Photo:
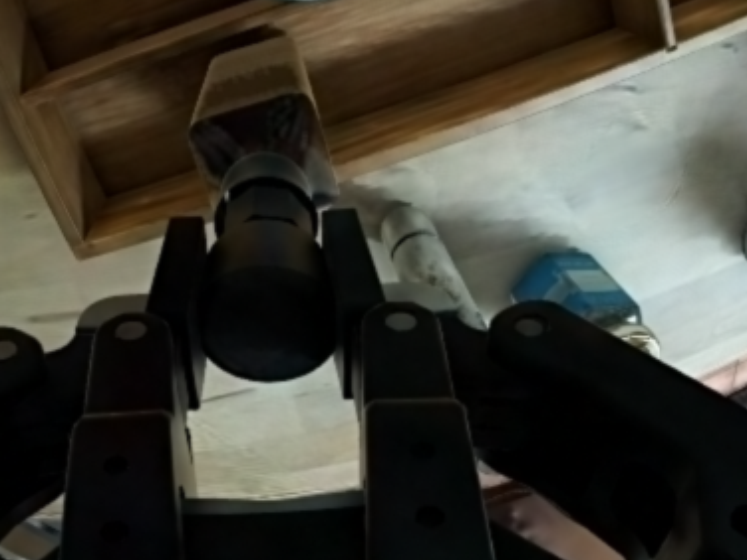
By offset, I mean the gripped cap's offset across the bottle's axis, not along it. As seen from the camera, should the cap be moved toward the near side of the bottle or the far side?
far
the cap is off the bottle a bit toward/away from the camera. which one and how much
toward, 1.6 mm
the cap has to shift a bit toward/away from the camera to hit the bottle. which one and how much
away, 1.6 mm
